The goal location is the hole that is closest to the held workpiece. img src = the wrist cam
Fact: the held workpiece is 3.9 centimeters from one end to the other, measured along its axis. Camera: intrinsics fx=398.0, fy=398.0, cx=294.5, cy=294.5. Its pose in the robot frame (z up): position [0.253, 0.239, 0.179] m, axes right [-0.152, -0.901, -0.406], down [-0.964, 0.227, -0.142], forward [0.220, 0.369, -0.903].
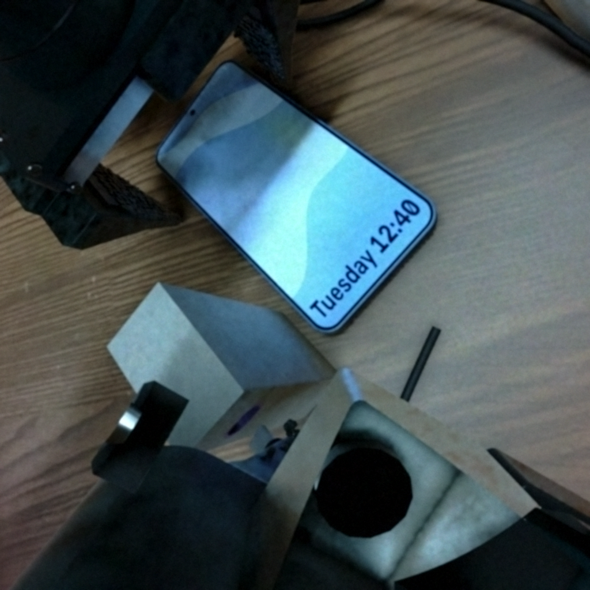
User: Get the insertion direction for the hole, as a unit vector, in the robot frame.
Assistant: [0.82, 0.57, 0.00]
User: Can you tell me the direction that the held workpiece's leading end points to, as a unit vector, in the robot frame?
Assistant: [0.64, 0.67, -0.38]
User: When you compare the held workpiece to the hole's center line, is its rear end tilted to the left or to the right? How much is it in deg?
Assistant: Left, 1 degree
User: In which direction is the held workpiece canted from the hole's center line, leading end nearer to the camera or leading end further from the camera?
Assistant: Further
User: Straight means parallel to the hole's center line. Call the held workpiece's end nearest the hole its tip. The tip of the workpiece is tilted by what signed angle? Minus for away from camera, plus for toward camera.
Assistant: -25°
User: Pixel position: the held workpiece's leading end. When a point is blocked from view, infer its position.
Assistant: [256, 435]
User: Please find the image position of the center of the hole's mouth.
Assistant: [243, 420]
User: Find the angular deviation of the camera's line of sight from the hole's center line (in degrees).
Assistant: 75 degrees
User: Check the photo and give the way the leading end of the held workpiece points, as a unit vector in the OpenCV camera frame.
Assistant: [-0.55, -0.41, 0.73]
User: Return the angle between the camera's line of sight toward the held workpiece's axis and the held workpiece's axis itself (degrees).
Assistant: 53 degrees
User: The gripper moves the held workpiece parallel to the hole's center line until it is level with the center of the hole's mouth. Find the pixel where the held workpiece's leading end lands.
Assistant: [244, 420]
